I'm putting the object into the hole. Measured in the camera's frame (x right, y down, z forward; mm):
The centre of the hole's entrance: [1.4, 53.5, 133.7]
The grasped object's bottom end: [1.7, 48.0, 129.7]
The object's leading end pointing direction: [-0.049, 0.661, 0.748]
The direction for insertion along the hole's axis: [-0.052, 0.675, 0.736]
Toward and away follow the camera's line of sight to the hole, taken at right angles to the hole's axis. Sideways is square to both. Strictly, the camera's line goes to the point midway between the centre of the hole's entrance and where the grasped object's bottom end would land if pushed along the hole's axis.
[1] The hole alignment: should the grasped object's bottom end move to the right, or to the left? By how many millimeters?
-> 0.3 mm right
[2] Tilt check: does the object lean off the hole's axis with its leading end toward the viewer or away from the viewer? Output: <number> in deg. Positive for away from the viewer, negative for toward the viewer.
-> 1
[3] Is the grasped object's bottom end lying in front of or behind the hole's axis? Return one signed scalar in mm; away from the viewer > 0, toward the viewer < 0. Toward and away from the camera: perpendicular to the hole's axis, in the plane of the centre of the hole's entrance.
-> 1.4
